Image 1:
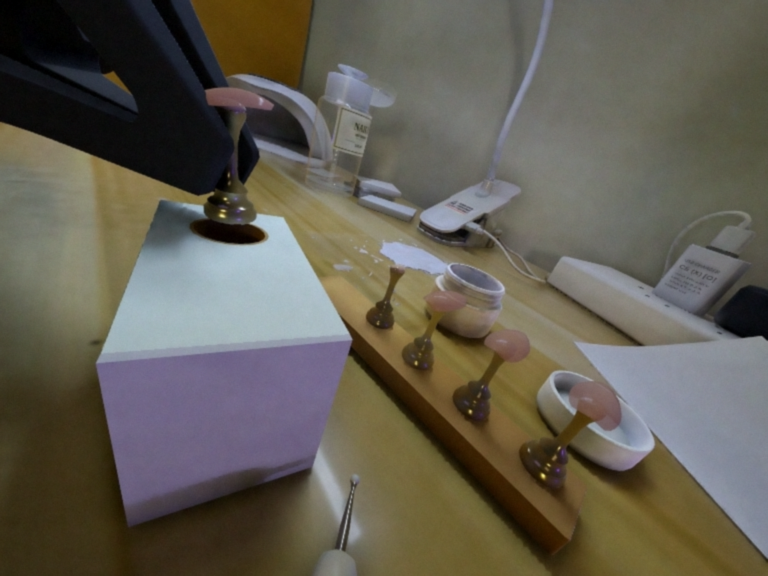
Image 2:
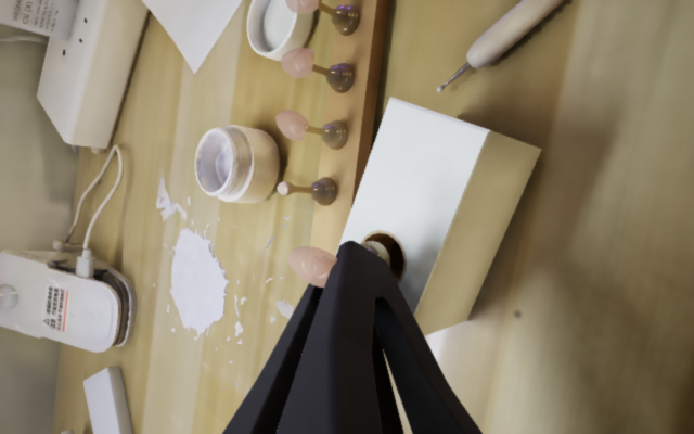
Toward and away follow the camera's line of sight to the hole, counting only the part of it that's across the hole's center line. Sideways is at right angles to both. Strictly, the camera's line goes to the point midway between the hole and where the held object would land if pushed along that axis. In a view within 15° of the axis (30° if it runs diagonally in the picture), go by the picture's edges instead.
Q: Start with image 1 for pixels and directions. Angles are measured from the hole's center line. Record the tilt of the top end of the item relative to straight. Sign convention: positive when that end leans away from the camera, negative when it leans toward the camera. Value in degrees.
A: -2°

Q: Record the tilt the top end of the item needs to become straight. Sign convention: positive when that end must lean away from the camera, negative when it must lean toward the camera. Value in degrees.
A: 2°

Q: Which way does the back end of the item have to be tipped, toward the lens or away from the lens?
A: Away from the lens

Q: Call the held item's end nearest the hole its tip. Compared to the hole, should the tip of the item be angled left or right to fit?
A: Left.

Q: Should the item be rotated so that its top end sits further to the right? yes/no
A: yes
